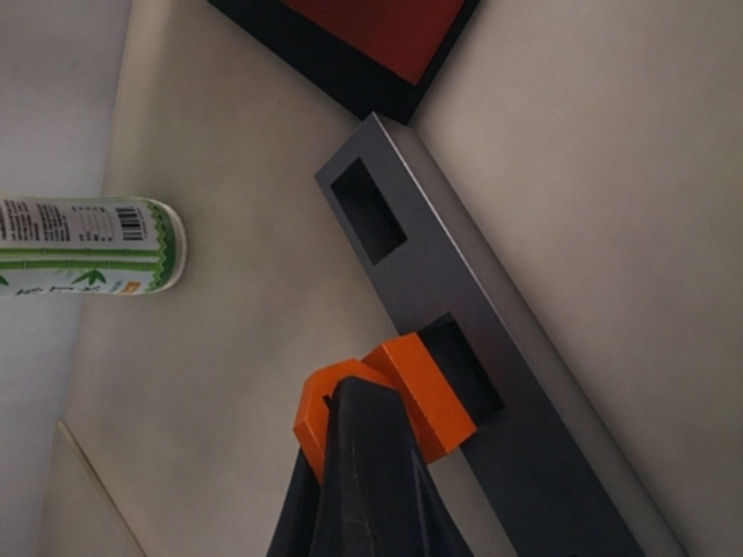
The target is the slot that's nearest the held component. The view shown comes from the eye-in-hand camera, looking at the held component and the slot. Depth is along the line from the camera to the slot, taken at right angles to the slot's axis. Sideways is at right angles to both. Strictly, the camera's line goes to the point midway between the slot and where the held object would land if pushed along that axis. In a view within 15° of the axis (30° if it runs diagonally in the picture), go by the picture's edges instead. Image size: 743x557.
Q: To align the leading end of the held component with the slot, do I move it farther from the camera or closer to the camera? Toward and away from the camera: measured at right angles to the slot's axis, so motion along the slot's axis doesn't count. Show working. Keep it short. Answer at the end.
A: Leading end at (428, 389), slot at (458, 373)
Gap along the axis ≈ 2.2 mm
Pushed straight in, it lands at (431, 388)
Its miss has a component of 30.6 px farther from the camera
Scale that way ≈ 2.36 px/mm
Offset = 30.6 / 2.36 = 13.0 mm
Final answer: Closer

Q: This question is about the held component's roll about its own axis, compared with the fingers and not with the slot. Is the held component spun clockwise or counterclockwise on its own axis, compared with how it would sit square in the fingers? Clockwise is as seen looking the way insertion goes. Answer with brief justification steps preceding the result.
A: Across its leading end, its midline runs from (400, 343) to (459, 439)
Square in the fingers, that would run from (401, 342) to (457, 440)
So it's rolled about 3° counterclockwise
Final answer: Counterclockwise

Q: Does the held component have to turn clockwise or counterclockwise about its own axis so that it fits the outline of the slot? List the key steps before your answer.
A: Across its leading end, its midline runs from (400, 343) to (459, 439)
Matched to the slot, that would run from (402, 341) to (456, 441)
So it's rolled about 4° counterclockwise
Final answer: Clockwise

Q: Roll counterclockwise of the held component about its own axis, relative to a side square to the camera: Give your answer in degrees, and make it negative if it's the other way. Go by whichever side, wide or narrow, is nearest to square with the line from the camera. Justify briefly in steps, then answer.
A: Across its leading end, its midline runs from (400, 343) to (459, 439)
Square to the camera, that would run from (402, 342) to (456, 440)
So it's rolled about 4° counterclockwise
Final answer: 4

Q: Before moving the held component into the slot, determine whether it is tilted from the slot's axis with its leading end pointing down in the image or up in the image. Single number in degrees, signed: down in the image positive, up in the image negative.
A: 0

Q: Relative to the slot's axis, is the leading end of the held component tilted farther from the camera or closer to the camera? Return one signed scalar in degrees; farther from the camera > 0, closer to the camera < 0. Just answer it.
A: -4

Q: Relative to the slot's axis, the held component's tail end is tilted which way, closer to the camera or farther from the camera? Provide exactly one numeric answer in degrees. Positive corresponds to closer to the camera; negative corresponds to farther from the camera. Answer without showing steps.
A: -4
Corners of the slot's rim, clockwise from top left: (411, 335), (449, 311), (512, 417), (467, 437)
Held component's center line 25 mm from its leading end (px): (388, 411)
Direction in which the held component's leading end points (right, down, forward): [0.62, -0.08, 0.78]
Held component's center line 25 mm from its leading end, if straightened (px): (392, 410)
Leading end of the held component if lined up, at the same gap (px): (455, 375)
